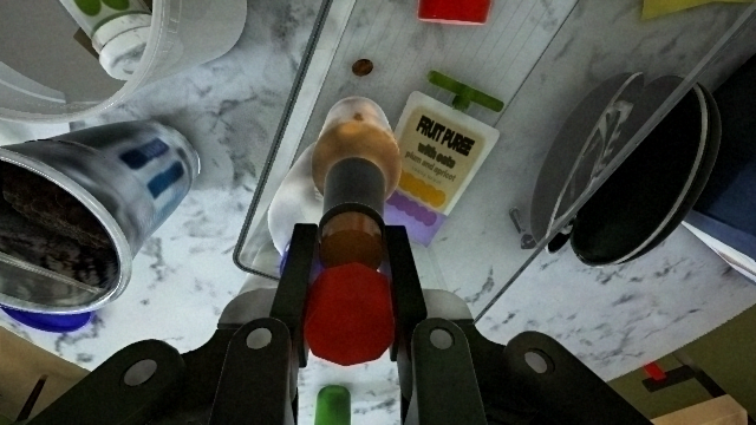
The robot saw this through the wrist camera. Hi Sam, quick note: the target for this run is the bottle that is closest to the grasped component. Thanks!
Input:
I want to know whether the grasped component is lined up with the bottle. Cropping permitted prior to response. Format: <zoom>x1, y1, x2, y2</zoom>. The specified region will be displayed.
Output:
<zoom>250, 190, 420, 360</zoom>
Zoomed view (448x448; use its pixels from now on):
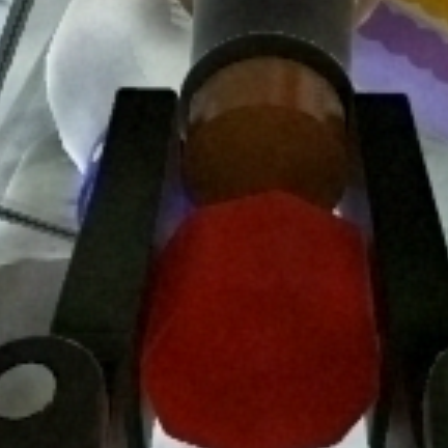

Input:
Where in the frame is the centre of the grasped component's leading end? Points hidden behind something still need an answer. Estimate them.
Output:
(265, 282)

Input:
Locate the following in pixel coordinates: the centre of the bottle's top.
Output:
(265, 174)

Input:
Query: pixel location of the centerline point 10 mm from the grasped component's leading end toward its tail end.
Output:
(265, 351)

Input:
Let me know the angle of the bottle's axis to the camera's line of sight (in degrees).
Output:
37 degrees

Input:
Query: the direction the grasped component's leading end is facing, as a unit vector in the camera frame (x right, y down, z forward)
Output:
[-0.07, -0.43, 0.90]

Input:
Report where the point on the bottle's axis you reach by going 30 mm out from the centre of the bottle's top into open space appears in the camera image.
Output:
(260, 384)

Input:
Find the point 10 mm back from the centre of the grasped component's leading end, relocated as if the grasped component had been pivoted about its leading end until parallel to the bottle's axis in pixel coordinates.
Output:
(264, 356)

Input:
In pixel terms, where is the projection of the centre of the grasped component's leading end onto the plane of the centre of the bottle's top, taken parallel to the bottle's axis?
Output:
(267, 205)

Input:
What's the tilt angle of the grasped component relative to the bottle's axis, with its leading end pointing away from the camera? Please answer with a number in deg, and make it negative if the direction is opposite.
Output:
4

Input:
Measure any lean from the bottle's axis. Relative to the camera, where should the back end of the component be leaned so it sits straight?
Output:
Away from the camera

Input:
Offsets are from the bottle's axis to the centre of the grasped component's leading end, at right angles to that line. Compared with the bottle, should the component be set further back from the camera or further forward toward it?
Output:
Further forward

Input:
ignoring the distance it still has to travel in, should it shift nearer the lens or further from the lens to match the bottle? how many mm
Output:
nearer the lens, 4.8 mm
